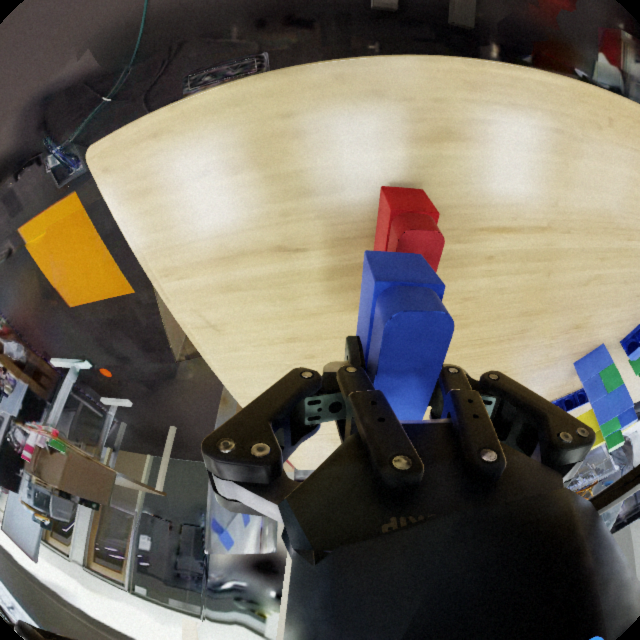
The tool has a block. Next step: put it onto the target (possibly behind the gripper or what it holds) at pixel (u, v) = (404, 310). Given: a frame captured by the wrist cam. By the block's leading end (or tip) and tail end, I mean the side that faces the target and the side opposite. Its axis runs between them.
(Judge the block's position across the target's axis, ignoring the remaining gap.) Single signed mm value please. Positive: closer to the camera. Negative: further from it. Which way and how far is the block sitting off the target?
-2
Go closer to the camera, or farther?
Closer.
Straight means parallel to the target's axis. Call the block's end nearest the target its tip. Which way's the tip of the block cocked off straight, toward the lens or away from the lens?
Away
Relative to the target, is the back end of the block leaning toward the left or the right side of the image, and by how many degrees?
Toward the right side, 4.0 degrees
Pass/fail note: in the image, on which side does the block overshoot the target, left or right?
Left
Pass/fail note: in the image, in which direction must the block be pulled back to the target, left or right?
Right
